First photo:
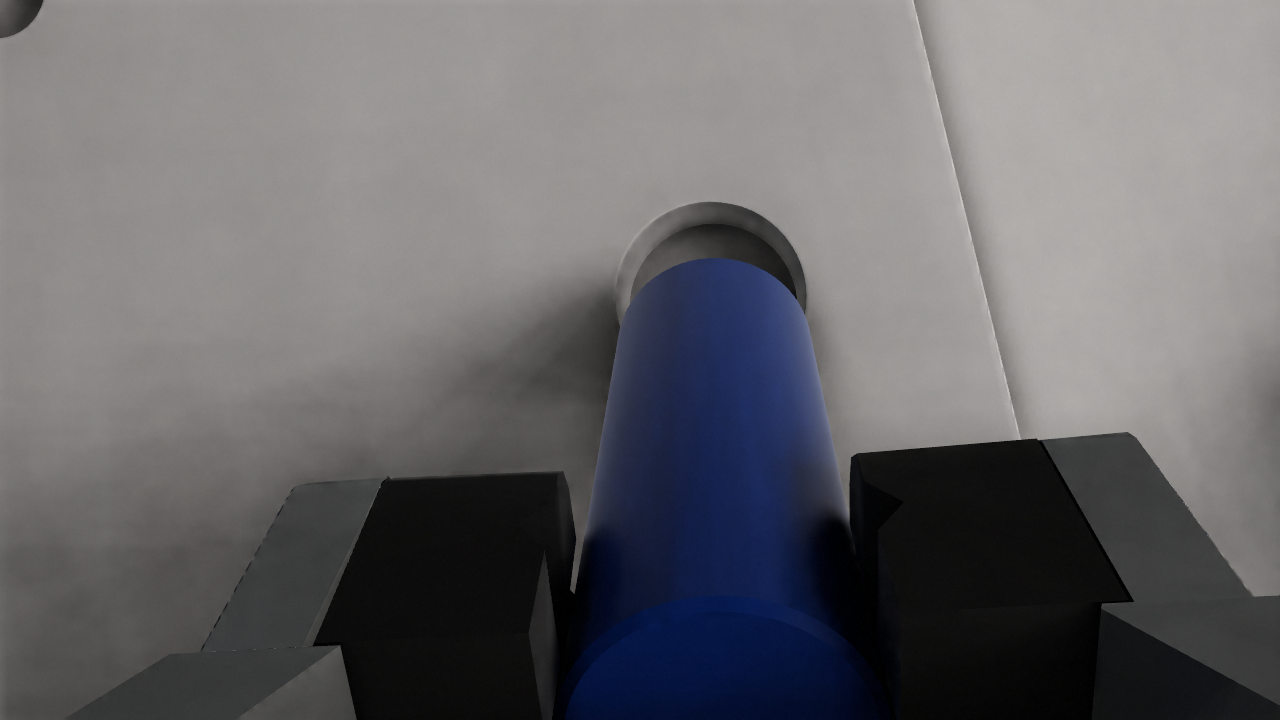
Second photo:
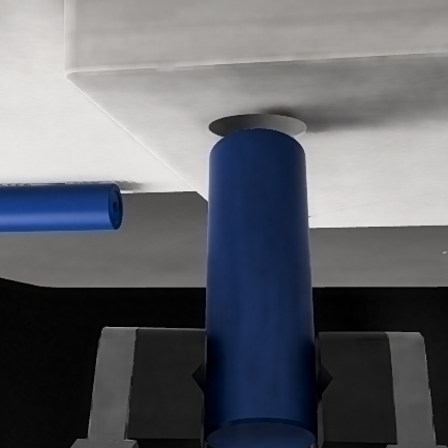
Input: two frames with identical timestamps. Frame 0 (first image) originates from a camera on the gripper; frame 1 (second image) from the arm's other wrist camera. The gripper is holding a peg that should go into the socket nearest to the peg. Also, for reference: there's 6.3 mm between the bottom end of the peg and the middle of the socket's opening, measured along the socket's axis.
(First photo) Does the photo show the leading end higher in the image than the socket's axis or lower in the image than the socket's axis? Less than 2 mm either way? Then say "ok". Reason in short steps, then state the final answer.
Leading end at x=713, y=347, socket at x=710, y=296
Gap along the axis ≈ 6.3 mm
Pushed straight in, it lands at x=715, y=350
Its miss has a component of 53.8 px down in the image
Scale that way ≈ 11.22 px/mm
Offset = 53.8 / 11.22 = 4.8 mm
Answer: Lower
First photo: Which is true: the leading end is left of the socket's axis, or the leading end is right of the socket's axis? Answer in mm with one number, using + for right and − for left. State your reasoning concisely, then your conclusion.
Leading end at x=713, y=347, socket at x=710, y=296
Gap along the axis ≈ 6.3 mm
Pushed straight in, it lands at x=715, y=350
Its miss has a component of 4.9 px right
Scale that way ≈ 11.25 px/mm
Offset = 4.9 / 11.25 = 0.4 mm
Answer: +0.4
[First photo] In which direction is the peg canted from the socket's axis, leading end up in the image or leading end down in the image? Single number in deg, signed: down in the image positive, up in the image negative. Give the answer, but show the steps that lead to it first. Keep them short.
Leading end at x=713, y=347
30 mm back along its center line: x=717, y=534
If it were straight, that would be at x=705, y=328
The difference has a component of 207.9 px down in the image
At about 16.51 px/mm, that's 207.9 / 16.51 = 12.6 mm
Its back end leans asin(12.6 / 30) = 25° that way, so its leading end points up in the image
Answer: -25
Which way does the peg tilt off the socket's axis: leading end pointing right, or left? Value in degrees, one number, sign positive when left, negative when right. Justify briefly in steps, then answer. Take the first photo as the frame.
Leading end at x=713, y=347
30 mm back along its center line: x=717, y=534
If it were straight, that would be at x=705, y=328
The difference has a component of 10.6 px right
At about 16.51 px/mm, that's 10.6 / 16.51 = 0.6 mm
Its back end leans asin(0.6 / 30) = 1° that way, so its leading end points left
Answer: +1
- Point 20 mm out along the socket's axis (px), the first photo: x=704, y=274
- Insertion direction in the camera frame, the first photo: [0.08, 0.03, 1.00]
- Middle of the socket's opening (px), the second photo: x=257, y=128
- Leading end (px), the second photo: x=257, y=158
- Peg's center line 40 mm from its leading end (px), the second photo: x=260, y=380
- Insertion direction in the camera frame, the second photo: [0.00, -1.00, 0.04]
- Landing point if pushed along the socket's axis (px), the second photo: x=257, y=120
